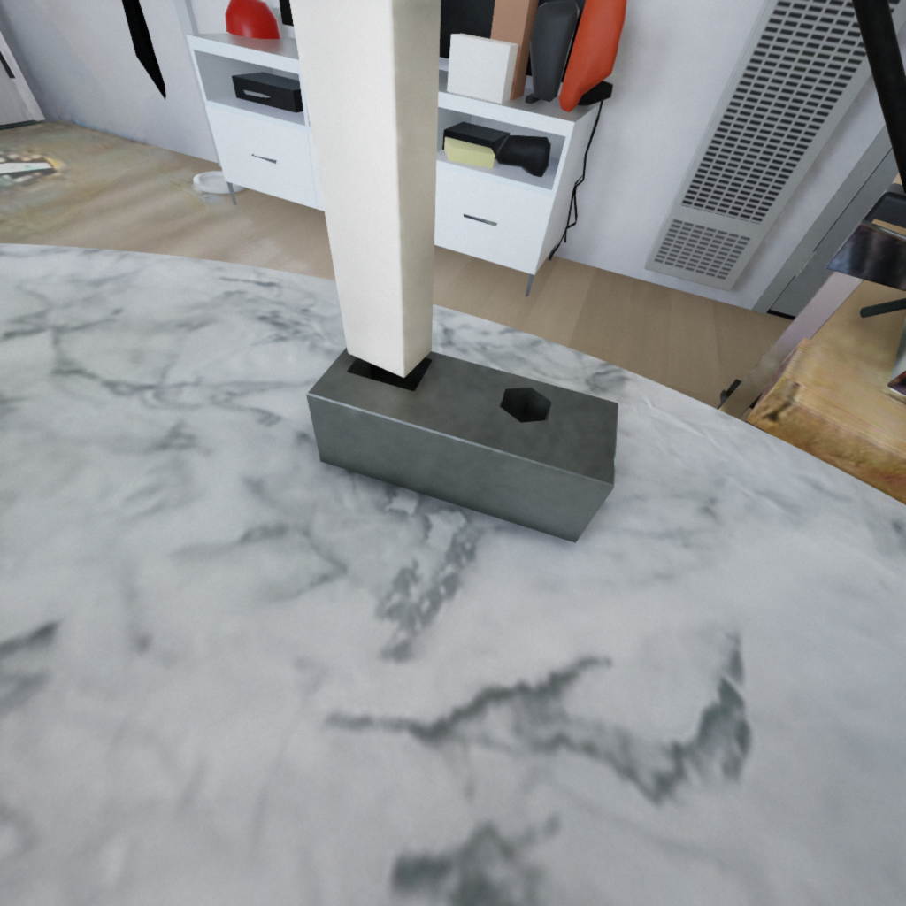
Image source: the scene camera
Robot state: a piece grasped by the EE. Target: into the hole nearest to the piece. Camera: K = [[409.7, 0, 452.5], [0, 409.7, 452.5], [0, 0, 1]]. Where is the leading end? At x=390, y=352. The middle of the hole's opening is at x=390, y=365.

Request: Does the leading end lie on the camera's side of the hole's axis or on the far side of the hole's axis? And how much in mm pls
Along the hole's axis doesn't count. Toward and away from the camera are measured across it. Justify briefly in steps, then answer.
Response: Leading end at x=390, y=352, hole at x=390, y=365
Gap along the axis ≈ 2.5 mm
Pushed straight in, it lands at x=390, y=358
Its miss has a component of 7.2 px away from the camera
Scale that way ≈ 1.77 px/mm
Offset = 7.2 / 1.77 = 4.1 mm
Answer: far side, 4.1 mm
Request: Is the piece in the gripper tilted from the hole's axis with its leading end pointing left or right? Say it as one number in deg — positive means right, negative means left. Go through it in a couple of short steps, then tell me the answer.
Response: Leading end at x=390, y=352
50 mm back along its center line: x=379, y=191
If it were straight, that would be at x=388, y=190
The difference has a component of 9.4 px left
At about 3.98 px/mm, that's 9.4 / 3.98 = 2.4 mm
Its top leans asin(2.4 / 50) = 3° that way, so its leading end points right
Answer: 3
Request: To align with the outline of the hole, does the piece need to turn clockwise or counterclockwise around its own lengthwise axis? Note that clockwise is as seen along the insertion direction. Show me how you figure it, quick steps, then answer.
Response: Across its leading end, its midline runs from x=362, y=340 to x=419, y=364
Matched to the hole, that would run from x=359, y=344 to x=422, y=360
So it's rolled about 12° clockwise
Answer: counterclockwise
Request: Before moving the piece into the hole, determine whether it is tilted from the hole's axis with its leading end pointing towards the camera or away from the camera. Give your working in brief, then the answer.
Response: Leading end at x=390, y=352
50 mm back along its center line: x=379, y=191
If it were straight, that would be at x=388, y=190
The difference has a component of 1.8 px towards the camera
At about 1.38 px/mm, that's 1.8 / 1.38 = 1.3 mm
Its top leans asin(1.3 / 50) = 1° that way, so its leading end points away from the camera
Answer: away
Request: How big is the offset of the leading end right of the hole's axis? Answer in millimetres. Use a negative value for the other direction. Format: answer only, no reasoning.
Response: -0.1
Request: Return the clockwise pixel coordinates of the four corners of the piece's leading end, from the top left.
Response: x=346, y=354, x=377, y=328, x=432, y=350, x=404, y=379
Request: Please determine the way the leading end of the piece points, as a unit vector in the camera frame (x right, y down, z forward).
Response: [-0.06, 0.63, 0.78]
